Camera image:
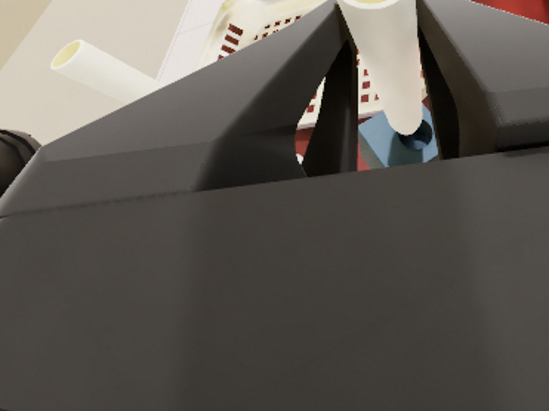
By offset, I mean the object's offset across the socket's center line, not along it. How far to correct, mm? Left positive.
-5.7 mm
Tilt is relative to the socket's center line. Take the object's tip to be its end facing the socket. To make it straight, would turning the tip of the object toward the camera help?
Yes
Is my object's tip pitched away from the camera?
Yes.
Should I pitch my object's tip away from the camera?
No.
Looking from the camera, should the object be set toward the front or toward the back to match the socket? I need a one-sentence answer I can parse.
It should be set toward the front.
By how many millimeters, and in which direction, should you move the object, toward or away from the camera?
4.3 mm toward the camera
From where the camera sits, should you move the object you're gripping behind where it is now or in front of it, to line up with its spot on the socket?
In front
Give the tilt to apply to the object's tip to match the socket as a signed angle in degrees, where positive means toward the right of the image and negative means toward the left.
-4°
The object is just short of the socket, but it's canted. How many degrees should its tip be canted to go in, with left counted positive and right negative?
+4°
